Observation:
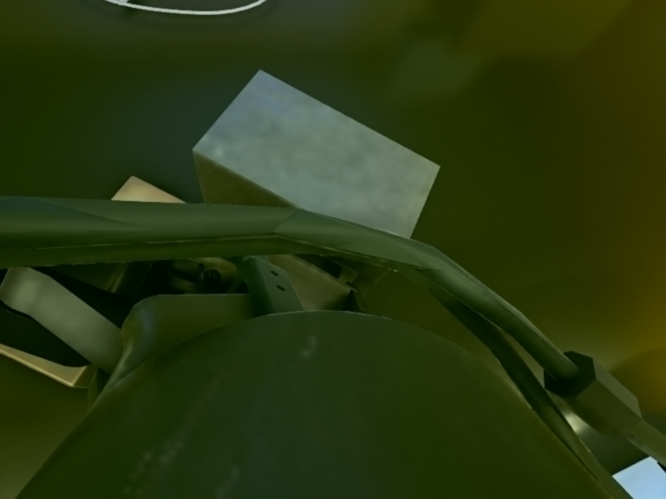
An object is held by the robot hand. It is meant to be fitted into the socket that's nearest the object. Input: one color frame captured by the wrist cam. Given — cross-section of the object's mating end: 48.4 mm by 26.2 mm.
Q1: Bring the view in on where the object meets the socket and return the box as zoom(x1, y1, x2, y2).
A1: zoom(250, 110, 530, 390)
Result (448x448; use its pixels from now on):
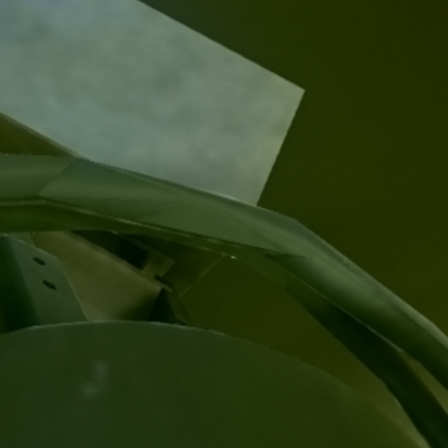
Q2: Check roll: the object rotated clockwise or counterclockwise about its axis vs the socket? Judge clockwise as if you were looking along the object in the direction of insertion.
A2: clockwise
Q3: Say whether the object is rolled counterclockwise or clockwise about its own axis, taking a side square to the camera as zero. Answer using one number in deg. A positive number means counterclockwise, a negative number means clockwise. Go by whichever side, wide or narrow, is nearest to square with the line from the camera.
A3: -9
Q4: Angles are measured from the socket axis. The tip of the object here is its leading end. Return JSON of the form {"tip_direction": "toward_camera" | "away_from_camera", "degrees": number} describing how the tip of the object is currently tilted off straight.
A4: {"tip_direction": "toward_camera", "degrees": 3}
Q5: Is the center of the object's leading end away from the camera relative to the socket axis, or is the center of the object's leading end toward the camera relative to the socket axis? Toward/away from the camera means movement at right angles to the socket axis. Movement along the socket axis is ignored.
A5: toward
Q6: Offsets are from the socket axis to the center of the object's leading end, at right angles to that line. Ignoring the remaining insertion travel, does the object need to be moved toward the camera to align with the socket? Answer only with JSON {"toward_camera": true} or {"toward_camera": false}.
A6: {"toward_camera": false}
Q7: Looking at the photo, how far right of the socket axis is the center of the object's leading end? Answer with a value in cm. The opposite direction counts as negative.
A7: 1.0
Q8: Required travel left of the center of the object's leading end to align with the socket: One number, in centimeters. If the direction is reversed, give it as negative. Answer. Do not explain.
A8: 1.0
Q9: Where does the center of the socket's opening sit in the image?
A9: (71, 231)
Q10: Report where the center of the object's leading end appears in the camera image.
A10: (93, 256)
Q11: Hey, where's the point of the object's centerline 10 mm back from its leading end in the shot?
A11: (77, 285)
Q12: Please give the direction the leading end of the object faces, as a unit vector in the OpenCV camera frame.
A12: [0.42, -0.83, 0.38]
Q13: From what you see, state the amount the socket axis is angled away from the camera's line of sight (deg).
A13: 69°
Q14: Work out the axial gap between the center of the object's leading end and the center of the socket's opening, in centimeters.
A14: 1.0 cm
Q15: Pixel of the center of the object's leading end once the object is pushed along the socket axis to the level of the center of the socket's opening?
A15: (108, 228)
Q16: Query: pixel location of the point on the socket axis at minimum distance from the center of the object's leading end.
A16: (56, 257)
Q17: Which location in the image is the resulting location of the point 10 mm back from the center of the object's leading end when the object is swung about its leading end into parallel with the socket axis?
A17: (77, 284)
